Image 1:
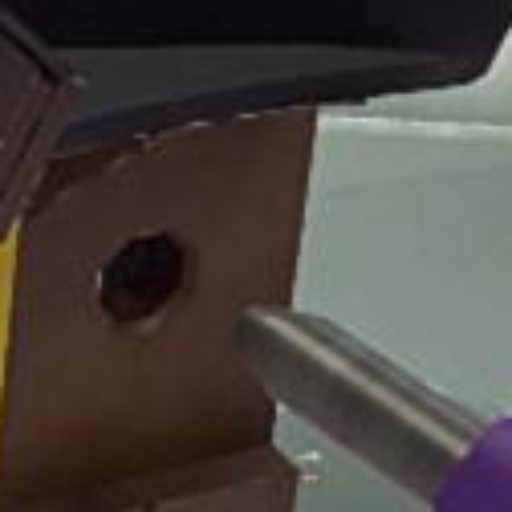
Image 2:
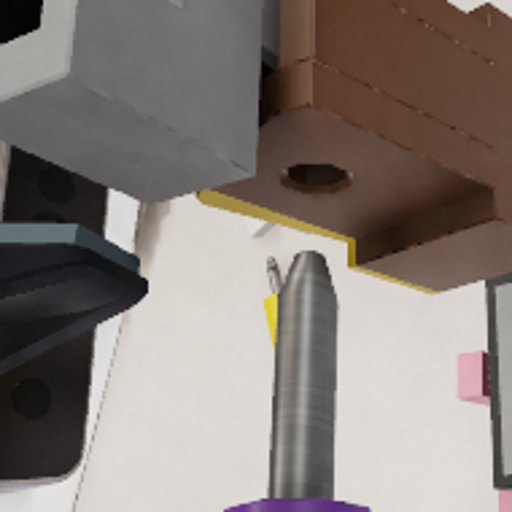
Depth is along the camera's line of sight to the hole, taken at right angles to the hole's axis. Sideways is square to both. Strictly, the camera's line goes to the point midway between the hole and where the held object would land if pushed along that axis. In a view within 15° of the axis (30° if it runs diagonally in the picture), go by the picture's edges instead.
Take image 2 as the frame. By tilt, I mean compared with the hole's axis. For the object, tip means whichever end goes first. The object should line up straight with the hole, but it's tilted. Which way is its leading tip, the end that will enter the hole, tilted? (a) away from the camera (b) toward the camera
a
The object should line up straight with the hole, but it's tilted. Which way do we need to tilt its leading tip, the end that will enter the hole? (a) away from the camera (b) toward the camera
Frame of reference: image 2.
b
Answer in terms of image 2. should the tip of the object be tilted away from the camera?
no
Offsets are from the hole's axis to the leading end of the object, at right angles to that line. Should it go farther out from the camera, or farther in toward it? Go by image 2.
Farther out from the camera, 3.0 mm.
